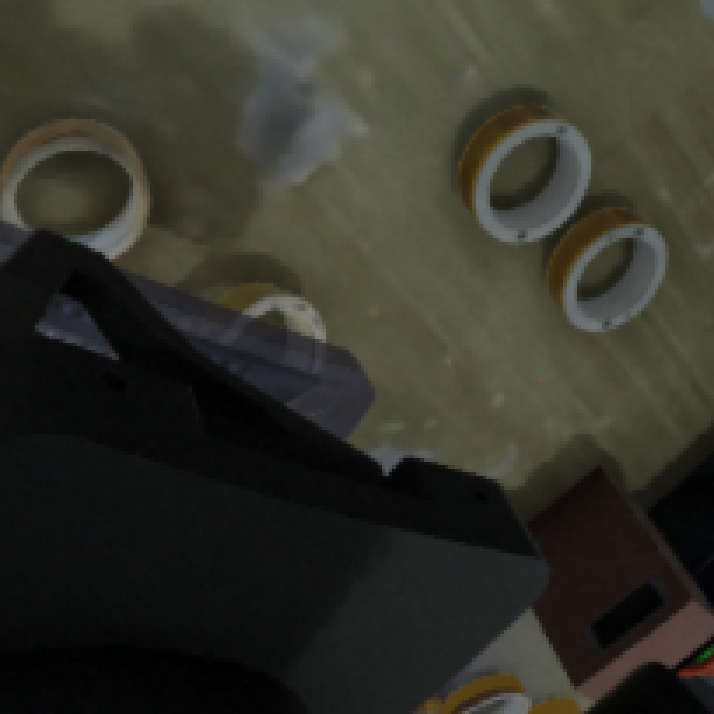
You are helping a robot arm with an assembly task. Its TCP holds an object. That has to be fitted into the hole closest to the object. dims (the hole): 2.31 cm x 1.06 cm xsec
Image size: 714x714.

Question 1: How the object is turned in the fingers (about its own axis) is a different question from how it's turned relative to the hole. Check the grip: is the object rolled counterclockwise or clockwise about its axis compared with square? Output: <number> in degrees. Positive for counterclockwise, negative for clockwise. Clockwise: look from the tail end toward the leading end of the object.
+2
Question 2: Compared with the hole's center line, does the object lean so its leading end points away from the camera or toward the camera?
toward
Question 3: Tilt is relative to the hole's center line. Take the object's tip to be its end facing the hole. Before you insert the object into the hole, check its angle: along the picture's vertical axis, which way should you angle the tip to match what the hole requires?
Down
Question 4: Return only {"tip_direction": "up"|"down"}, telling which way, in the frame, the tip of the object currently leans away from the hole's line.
{"tip_direction": "up"}
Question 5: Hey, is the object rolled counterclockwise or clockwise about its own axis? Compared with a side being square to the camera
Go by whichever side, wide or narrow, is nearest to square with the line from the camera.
clockwise
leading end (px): (353, 408)
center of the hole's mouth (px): (626, 615)
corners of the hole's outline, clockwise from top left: (589, 626), (649, 579), (664, 602), (602, 650)
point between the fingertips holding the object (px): (34, 296)
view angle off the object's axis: 53 deg
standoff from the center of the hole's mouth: 148.4 mm
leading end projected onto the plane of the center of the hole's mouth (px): (627, 615)
